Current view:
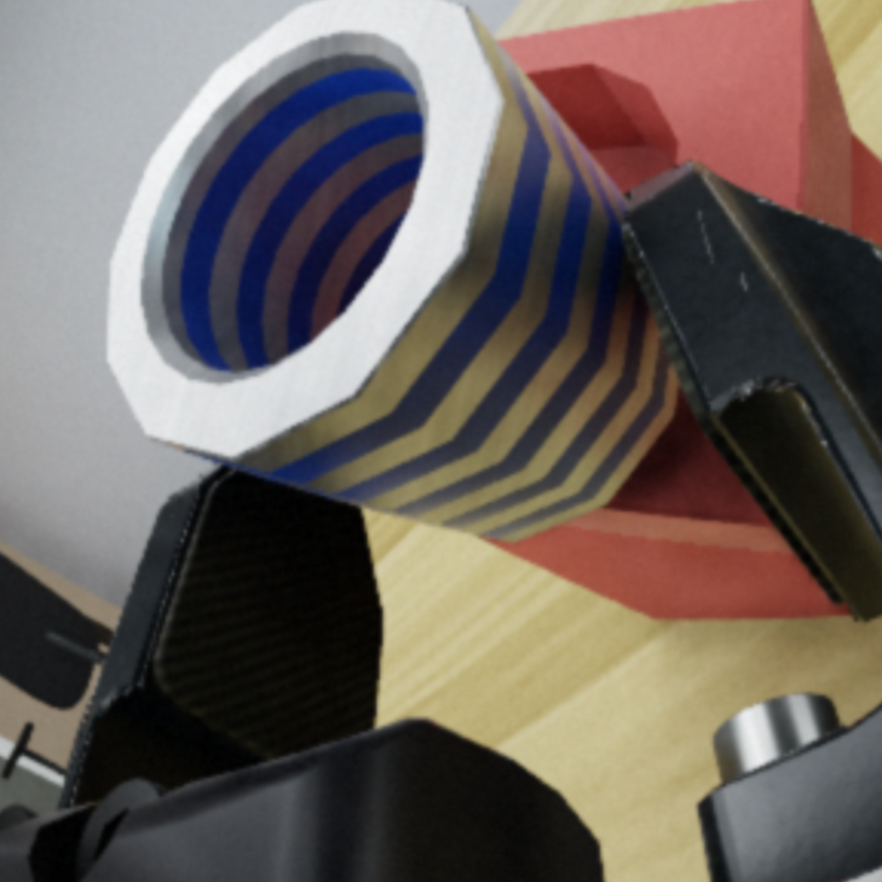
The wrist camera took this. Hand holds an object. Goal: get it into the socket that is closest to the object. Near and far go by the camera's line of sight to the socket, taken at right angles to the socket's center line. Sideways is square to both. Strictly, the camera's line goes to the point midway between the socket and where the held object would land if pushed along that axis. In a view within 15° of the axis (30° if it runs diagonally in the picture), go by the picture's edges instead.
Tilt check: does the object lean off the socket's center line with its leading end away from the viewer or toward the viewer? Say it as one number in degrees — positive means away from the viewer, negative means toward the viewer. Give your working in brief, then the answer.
Leading end at (510, 356)
30 mm back along its center line: (362, 259)
If it were straight, that would be at (362, 257)
The difference has a component of 1.5 px toward the viewer
At about 6.82 px/mm, that's 1.5 / 6.82 = 0.2 mm
Its back end leans asin(0.2 / 30) = 0° that way
Final answer: 0

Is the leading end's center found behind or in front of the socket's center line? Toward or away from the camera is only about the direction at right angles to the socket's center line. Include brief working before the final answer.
Leading end at (510, 356), socket at (530, 190)
Gap along the axis ≈ 11.1 mm
Pushed straight in, it lands at (549, 382)
Its miss has a component of 139.8 px toward the viewer
Scale that way ≈ 5.4 px/mm
Offset = 139.8 / 5.4 = 25.9 mm
Final answer: In front

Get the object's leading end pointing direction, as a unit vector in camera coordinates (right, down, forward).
[0.49, 0.43, 0.76]

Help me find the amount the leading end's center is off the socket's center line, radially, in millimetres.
32.4 mm
